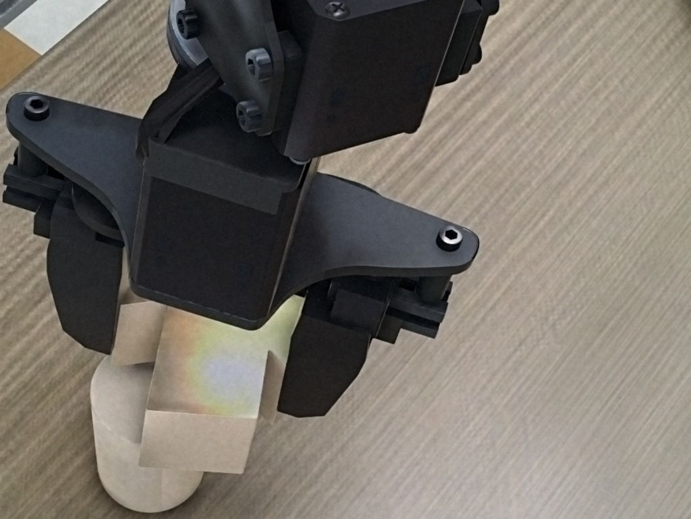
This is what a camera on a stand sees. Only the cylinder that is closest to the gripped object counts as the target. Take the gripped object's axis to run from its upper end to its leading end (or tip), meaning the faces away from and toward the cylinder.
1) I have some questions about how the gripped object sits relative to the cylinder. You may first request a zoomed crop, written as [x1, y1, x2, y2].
[50, 119, 450, 519]
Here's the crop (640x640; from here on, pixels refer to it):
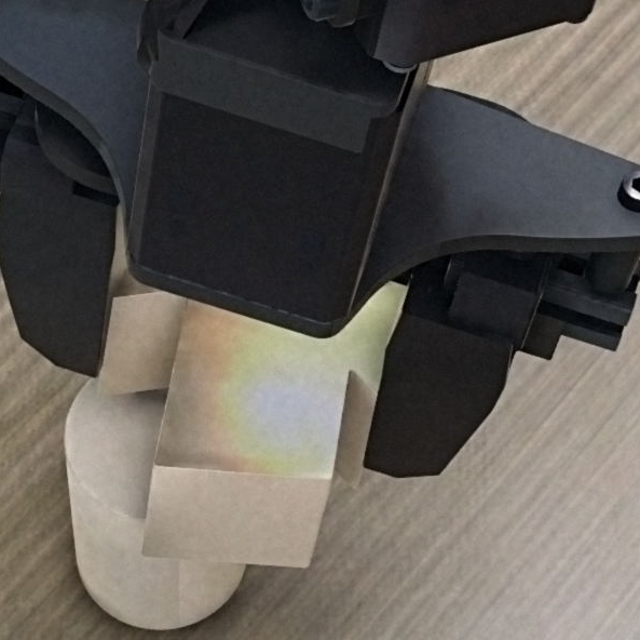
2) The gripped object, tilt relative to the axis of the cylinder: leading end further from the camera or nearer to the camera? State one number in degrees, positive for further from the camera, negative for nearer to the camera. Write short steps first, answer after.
Leading end at (247, 390)
20 mm back along its center line: (259, 325)
If it were straight, that would be at (250, 329)
The difference has a component of 5.1 px further from the camera
At about 5.94 px/mm, that's 5.1 / 5.94 = 0.9 mm
Its upper end leans asin(0.9 / 20) = 3° that way, so its leading end points nearer to the camera
Answer: -3
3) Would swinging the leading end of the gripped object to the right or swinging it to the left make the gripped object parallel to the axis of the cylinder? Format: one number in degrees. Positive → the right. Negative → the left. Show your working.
Leading end at (247, 390)
20 mm back along its center line: (259, 325)
If it were straight, that would be at (250, 329)
The difference has a component of 9.7 px to the right
At about 6.74 px/mm, that's 9.7 / 6.74 = 1.4 mm
Its upper end leans asin(1.4 / 20) = 4° that way, so its leading end points to the left
Answer: 4
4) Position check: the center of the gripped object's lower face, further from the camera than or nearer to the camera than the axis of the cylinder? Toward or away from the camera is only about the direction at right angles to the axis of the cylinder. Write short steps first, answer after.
Leading end at (247, 390), cylinder at (159, 433)
Gap along the axis ≈ 3.8 mm
Pushed straight on, it lands at (246, 400)
Its miss has a component of 32.9 px further from the camera
Scale that way ≈ 5.78 px/mm
Offset = 32.9 / 5.78 = 5.7 mm
Answer: further
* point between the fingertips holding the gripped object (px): (251, 364)
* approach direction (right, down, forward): [-0.10, 0.51, 0.86]
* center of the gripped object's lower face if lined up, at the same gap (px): (159, 422)
